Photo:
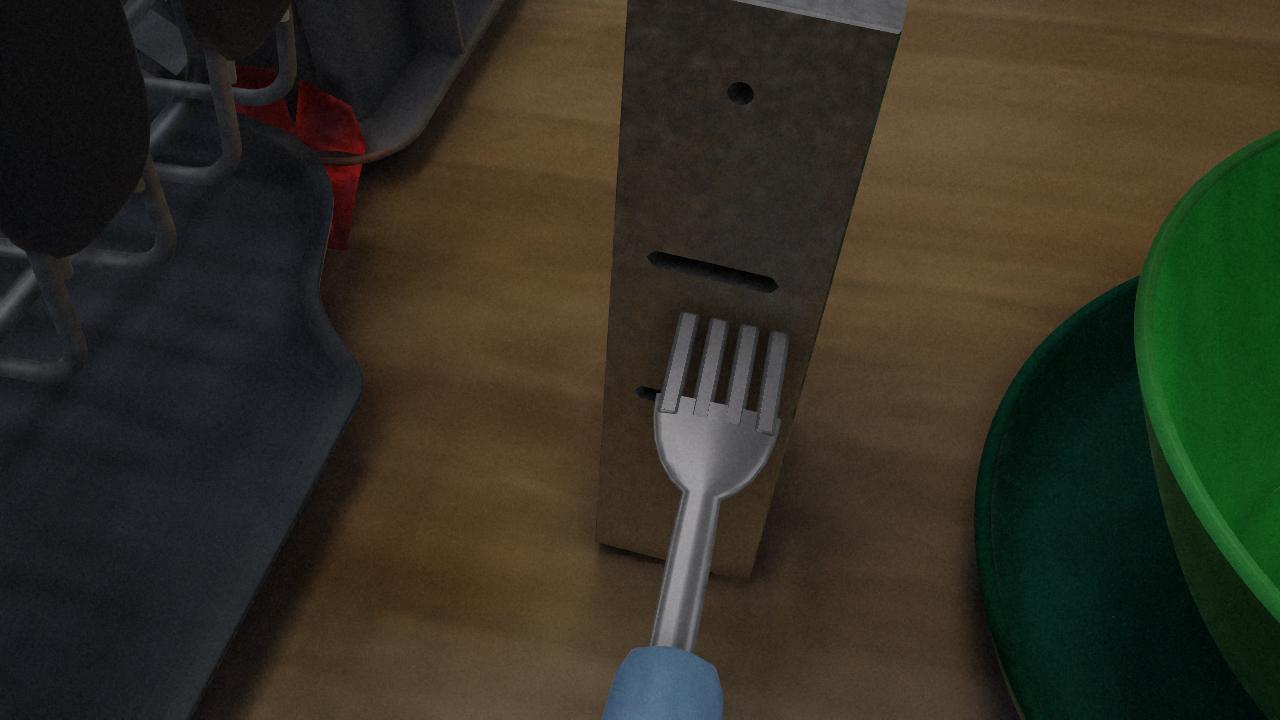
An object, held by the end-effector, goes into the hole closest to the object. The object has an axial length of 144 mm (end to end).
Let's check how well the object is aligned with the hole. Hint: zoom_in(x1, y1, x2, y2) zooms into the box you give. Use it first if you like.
zoom_in(410, 100, 1030, 720)
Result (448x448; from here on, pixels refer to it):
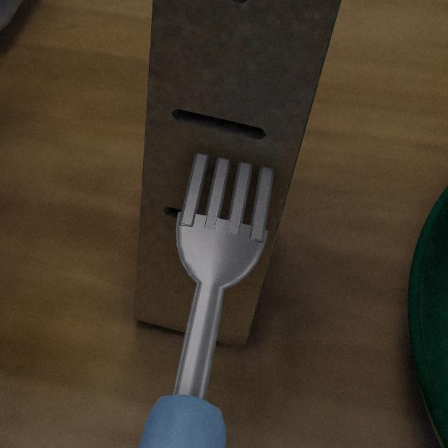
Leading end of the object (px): (234, 161)
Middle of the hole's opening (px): (218, 124)
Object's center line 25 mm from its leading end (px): (216, 256)
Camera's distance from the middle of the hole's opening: 17.2 cm
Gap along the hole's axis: 1.4 mm
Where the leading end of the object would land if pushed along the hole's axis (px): (236, 156)
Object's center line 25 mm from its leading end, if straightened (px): (209, 251)
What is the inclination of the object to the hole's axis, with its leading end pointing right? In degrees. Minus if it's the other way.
-4
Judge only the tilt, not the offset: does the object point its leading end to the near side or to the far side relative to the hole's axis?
Near side
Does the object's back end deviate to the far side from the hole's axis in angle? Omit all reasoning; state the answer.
Yes
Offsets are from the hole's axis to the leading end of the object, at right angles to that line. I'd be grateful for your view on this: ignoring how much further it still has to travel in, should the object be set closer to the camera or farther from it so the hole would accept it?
closer
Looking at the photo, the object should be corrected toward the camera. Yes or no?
Yes
